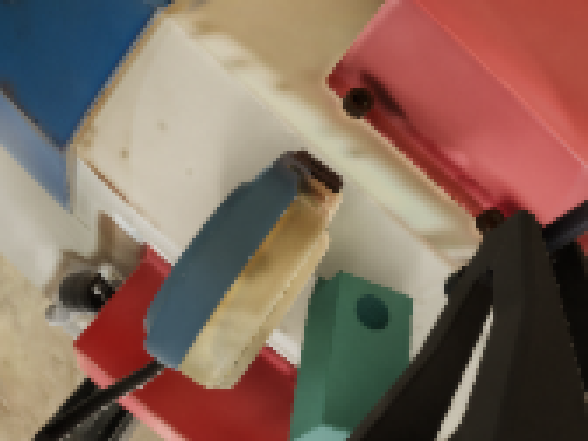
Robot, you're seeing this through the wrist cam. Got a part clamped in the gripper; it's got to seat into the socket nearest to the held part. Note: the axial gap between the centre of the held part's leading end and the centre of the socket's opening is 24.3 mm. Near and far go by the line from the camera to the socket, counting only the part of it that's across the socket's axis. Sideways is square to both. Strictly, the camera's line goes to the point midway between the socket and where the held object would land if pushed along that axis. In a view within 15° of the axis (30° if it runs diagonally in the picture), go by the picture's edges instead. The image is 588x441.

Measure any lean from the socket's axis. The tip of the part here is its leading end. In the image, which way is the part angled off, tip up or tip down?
Tip up

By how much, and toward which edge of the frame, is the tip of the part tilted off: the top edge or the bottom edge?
3° toward the top edge

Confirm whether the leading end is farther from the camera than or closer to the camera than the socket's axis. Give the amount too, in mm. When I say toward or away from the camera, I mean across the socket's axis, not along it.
farther, 7.1 mm

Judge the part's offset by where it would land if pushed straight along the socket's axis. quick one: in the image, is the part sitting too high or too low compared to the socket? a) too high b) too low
b

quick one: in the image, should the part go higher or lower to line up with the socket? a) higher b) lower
a

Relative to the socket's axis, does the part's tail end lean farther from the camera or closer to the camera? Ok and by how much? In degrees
closer, 5 deg
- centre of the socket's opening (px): [372, 312]
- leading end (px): [459, 291]
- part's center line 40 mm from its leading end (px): [569, 226]
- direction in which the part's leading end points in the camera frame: [-0.56, 0.47, 0.69]
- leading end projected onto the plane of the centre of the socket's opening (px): [408, 326]
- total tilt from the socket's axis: 5 deg
